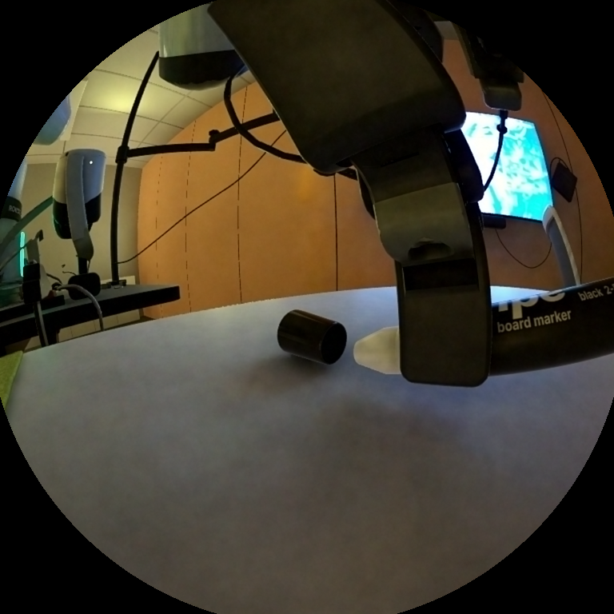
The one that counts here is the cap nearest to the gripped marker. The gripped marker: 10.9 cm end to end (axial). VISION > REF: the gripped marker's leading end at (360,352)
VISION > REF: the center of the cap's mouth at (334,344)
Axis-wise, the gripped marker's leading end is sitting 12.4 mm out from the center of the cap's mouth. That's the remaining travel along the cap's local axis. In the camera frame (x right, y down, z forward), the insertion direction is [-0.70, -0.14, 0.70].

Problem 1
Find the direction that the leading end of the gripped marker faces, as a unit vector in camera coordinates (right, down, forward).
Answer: [-0.70, 0.16, 0.69]
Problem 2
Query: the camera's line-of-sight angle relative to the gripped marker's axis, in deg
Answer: 58 deg
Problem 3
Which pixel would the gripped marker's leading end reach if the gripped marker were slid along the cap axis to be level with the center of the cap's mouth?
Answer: (331,343)
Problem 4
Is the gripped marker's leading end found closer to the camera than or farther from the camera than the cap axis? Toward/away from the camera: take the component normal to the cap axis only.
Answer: closer
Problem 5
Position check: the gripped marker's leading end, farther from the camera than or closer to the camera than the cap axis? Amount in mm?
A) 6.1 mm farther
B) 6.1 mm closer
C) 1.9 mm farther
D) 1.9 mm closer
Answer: D
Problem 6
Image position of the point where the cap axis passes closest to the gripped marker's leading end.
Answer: (362,352)
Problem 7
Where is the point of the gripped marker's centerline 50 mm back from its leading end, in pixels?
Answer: (519,335)
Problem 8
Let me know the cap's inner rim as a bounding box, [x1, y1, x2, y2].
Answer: [321, 324, 345, 362]
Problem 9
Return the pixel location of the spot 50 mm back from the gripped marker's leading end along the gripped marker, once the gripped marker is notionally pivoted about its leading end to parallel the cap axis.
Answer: (512,392)
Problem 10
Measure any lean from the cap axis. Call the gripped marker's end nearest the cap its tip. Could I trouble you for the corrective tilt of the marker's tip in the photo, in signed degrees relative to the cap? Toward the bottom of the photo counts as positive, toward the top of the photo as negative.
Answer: -16°
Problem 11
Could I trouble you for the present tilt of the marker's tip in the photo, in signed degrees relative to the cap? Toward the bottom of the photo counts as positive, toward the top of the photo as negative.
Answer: +16°
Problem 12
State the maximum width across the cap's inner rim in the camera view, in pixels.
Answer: 39 px
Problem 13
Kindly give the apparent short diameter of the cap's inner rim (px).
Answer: 22 px
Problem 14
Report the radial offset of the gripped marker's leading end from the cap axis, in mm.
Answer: 1.9 mm
